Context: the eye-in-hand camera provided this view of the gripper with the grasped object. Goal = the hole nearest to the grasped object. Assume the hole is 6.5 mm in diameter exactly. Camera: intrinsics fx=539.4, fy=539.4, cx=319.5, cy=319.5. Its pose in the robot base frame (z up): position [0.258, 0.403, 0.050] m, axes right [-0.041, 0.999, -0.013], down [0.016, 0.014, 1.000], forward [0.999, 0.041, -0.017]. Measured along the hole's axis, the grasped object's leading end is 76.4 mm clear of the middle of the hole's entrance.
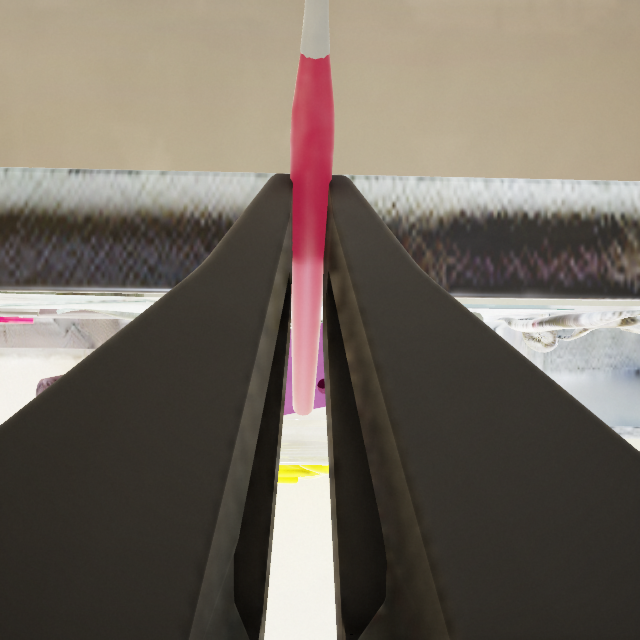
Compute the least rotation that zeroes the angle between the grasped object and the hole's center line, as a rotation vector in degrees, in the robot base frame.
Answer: [0, 33, 0]
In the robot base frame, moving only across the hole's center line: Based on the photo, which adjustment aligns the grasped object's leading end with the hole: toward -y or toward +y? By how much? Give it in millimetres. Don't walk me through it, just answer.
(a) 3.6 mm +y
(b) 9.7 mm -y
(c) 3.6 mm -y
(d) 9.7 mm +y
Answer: d
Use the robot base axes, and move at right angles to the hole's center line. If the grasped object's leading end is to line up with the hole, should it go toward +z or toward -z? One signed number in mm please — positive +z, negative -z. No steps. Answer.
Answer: 2.4
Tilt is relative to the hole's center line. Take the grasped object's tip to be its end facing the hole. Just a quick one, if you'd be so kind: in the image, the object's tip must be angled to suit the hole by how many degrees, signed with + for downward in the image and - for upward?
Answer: -33°
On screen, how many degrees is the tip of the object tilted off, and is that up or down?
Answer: 33°, down
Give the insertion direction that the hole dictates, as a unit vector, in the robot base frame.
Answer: [1.00, 0.00, 0.00]
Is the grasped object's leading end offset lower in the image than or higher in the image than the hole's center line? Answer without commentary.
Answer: higher
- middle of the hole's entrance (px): [325, 386]
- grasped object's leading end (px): [303, 407]
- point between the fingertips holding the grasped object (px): [309, 206]
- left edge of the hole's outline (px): [317, 386]
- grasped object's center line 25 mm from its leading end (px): [304, 360]
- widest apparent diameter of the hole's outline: 16 px
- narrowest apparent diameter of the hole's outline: 15 px
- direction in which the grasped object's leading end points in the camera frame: [-0.04, 0.56, 0.83]
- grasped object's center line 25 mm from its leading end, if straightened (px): [304, 424]
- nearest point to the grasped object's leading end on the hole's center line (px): [339, 416]
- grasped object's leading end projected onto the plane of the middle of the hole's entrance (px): [301, 380]
